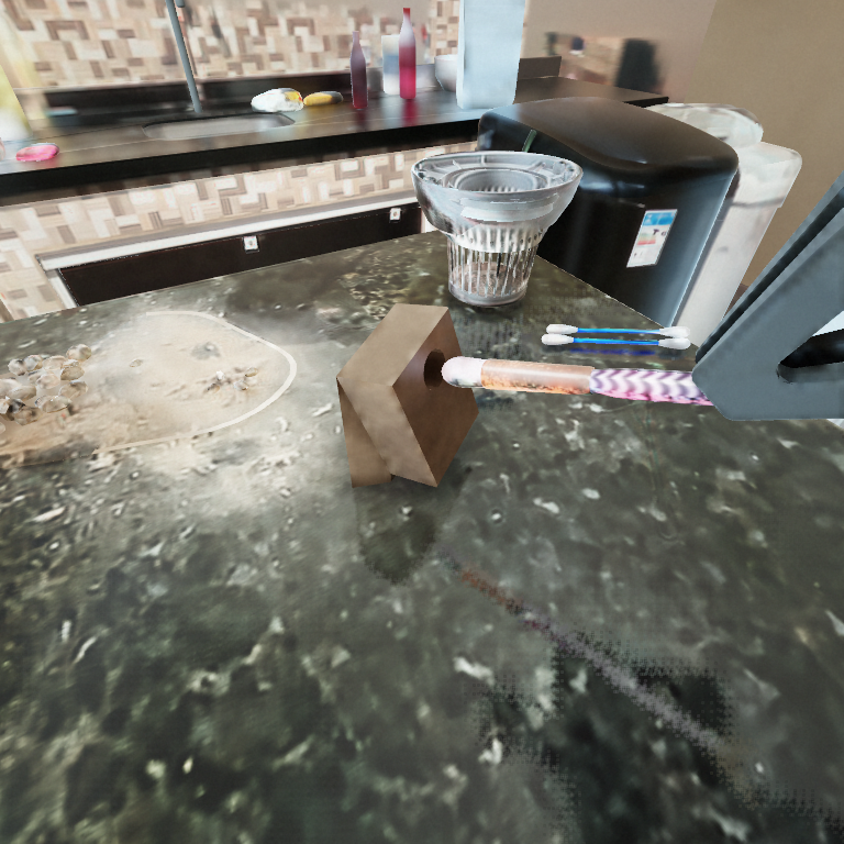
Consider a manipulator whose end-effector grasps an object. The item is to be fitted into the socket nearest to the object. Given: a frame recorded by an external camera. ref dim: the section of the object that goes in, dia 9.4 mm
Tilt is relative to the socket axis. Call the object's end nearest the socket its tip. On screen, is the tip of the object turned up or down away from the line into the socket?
down
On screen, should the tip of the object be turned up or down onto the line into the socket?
up
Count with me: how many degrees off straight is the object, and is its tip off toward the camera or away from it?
2 degrees, away from the camera.
